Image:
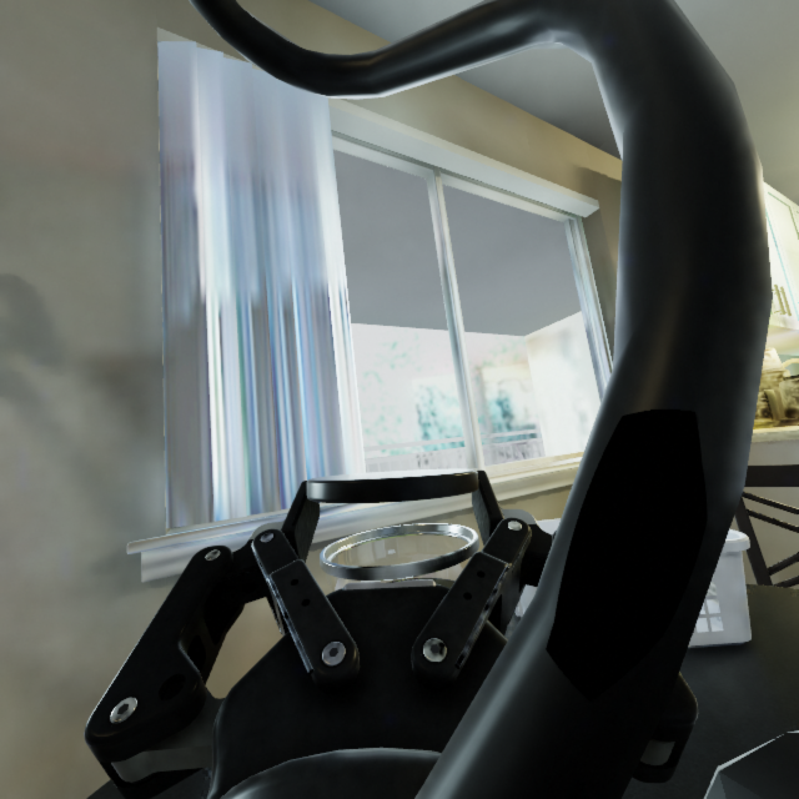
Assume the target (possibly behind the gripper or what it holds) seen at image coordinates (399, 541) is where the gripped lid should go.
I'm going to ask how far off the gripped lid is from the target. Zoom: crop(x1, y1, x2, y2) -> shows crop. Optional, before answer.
crop(260, 360, 570, 670)
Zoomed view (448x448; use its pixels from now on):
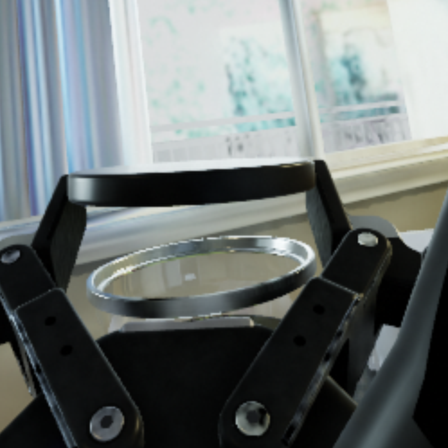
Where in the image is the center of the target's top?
[200, 261]
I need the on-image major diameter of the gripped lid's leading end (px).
248
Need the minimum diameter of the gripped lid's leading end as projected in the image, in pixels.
23
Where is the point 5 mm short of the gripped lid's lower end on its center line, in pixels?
[192, 176]
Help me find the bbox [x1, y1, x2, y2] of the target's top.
[87, 235, 315, 299]
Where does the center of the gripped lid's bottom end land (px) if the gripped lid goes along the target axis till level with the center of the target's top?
[201, 263]
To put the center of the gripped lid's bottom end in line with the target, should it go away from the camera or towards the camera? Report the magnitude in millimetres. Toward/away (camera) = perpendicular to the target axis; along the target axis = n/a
Unclear from this view: probably between 0.0 mm and 11.0 mm away. A closer look or another angle would help.
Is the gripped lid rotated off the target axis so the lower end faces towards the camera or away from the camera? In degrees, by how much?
0.9° towards
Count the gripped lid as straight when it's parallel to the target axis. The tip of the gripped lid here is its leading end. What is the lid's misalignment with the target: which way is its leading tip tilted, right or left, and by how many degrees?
Left, 3.6 degrees
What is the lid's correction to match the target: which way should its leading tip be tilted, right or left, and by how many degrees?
Right, 3.6 degrees
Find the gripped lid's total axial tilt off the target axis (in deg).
3.7
